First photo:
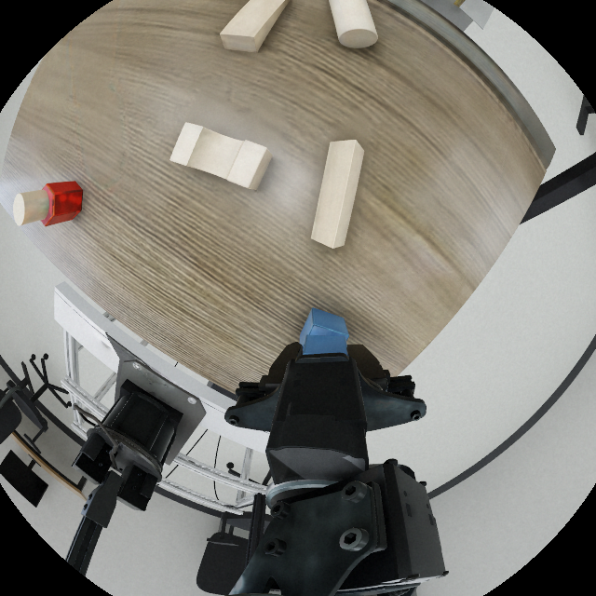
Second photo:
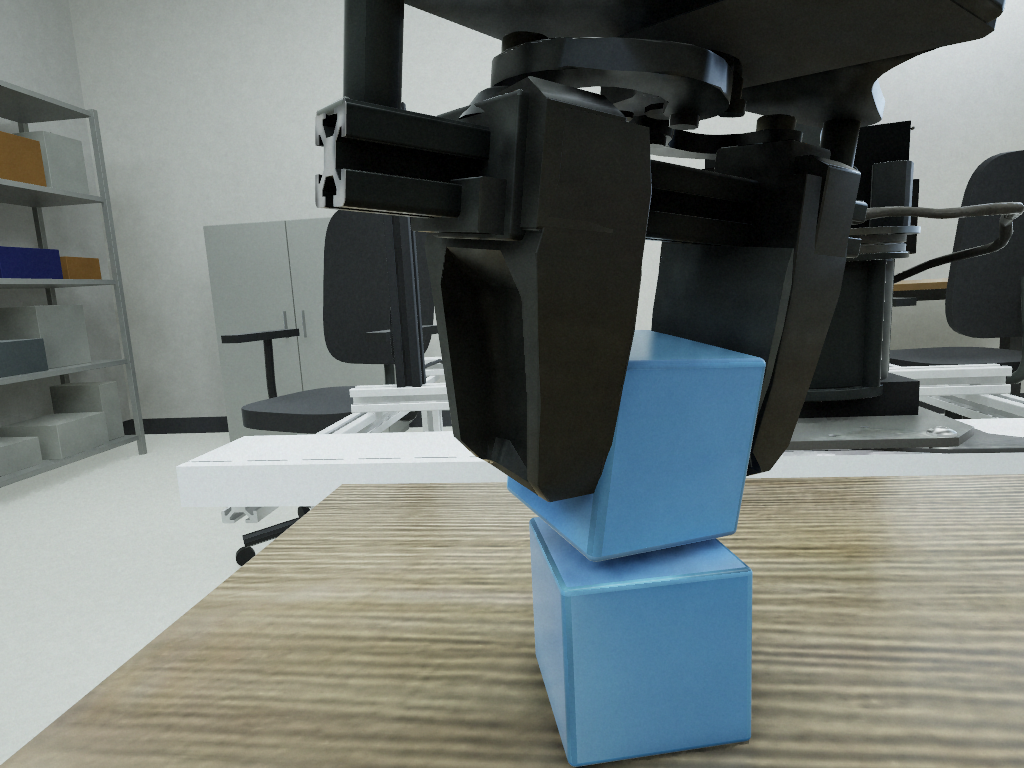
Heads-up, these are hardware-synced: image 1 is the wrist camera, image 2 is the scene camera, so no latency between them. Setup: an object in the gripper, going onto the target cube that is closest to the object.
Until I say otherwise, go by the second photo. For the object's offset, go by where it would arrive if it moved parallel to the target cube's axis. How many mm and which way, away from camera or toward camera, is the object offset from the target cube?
2.0 mm away from the camera.
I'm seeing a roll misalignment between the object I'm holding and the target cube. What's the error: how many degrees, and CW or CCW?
20° CCW
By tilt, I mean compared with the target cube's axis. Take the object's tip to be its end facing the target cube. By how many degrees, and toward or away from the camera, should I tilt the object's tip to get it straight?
3 degrees, toward the camera.
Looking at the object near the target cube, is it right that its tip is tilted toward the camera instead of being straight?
No
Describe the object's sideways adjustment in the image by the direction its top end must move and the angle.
Left, 8°
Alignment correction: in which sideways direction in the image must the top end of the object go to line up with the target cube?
Left
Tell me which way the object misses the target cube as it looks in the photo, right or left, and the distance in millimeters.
Left, 2.1 millimeters
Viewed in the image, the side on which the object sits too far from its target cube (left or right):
Left
